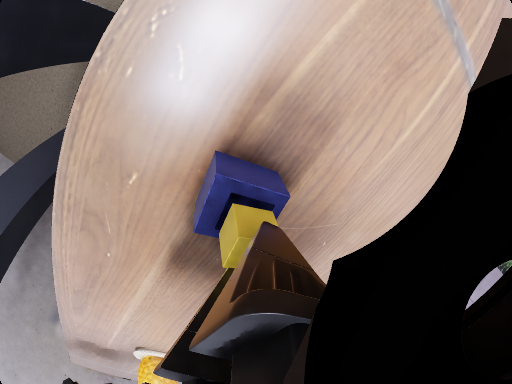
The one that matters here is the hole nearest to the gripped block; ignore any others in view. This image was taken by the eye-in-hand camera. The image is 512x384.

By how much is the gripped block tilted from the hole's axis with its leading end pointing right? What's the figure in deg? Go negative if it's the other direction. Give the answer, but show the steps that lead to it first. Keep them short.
Leading end at (245, 222)
10 mm back along its center line: (248, 235)
If it were straight, that would be at (247, 234)
The difference has a component of 0.2 px right
At about 1.84 px/mm, that's 0.2 / 1.84 = 0.1 mm
Its tail end leans asin(0.1 / 10) = 1° that way, so its leading end points left
Final answer: -1
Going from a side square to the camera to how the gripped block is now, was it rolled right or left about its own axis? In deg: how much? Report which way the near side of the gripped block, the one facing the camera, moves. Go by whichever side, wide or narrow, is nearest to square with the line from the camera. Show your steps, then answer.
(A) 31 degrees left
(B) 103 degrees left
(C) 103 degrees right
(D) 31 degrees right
Across its leading end, its midline runs from (225, 219) to (264, 226)
Square to the camera, that would run from (224, 227) to (266, 218)
So it's rolled about 31° right
Final answer: D
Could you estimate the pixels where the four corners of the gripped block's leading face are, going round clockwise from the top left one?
(232, 202), (273, 211), (256, 239), (218, 233)
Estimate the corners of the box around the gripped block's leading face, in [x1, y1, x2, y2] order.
[218, 202, 273, 239]
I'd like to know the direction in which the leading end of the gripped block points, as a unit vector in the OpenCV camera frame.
[-0.19, -0.59, 0.78]
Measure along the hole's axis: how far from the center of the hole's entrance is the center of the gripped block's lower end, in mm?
4.7 mm
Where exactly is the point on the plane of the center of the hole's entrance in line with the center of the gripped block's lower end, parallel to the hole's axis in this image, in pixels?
(244, 217)
